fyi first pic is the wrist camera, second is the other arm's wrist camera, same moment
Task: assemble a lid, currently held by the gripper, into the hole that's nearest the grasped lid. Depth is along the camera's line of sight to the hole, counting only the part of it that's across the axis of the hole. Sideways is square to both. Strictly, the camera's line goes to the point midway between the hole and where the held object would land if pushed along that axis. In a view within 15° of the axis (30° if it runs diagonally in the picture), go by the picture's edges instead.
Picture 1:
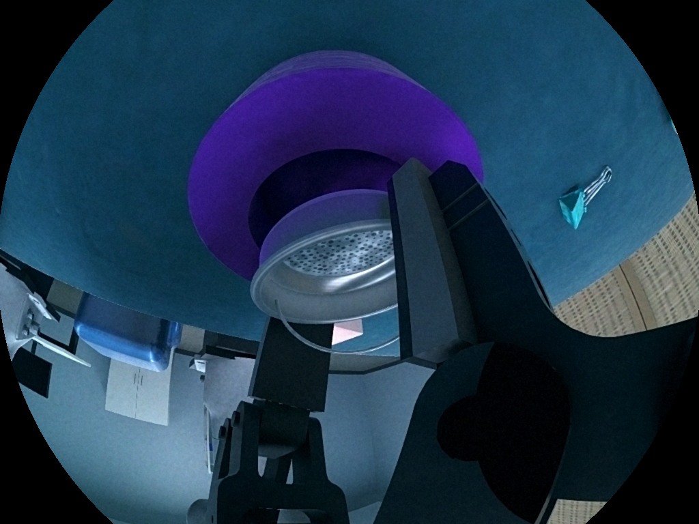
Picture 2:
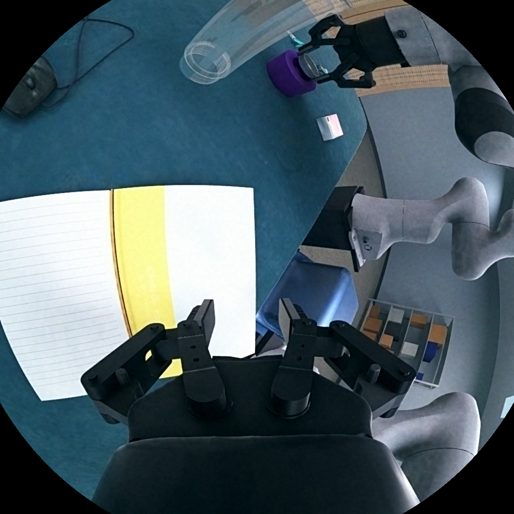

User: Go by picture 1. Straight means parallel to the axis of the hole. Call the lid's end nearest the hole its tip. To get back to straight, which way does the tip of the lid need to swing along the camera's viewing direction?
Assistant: Away from the camera

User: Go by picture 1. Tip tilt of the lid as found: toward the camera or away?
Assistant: As found, the tip is tilted 5° toward the camera.

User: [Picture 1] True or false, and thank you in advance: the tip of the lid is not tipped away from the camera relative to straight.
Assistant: True

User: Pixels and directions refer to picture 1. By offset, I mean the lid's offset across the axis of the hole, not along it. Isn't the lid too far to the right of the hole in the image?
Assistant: Yes

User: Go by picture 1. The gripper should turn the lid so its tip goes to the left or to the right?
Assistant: So the tip goes to the right.
